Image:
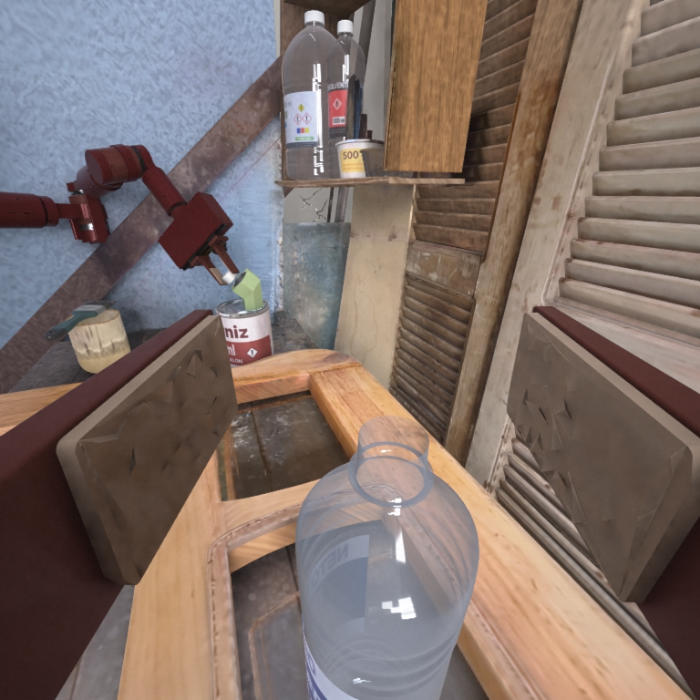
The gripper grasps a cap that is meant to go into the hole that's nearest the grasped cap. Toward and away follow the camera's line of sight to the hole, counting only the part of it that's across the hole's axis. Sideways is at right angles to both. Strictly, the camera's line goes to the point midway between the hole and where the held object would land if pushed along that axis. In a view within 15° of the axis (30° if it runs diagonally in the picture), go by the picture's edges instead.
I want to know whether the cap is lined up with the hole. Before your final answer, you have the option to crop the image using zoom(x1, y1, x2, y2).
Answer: zoom(190, 230, 290, 330)
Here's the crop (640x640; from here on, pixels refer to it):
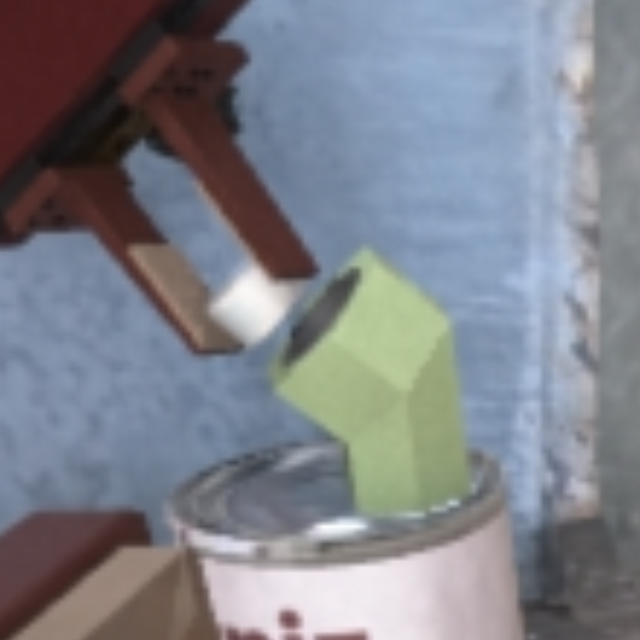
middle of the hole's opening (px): [321, 317]
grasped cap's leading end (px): [279, 313]
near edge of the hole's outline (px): [330, 324]
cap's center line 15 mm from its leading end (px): [241, 281]
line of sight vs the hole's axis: 78°
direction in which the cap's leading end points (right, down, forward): [0.67, 0.59, 0.45]
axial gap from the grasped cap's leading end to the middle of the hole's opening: 7.2 mm
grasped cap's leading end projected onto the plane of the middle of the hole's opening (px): [298, 327]
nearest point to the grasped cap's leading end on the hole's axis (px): [302, 303]

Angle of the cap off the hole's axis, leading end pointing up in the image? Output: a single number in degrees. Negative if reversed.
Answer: -3

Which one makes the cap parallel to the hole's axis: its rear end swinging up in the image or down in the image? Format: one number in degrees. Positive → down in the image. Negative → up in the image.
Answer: 3

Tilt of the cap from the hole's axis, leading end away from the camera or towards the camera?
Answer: towards

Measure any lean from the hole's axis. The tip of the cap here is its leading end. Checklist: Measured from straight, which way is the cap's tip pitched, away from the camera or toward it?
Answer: The tip is pitched 5° toward the camera.
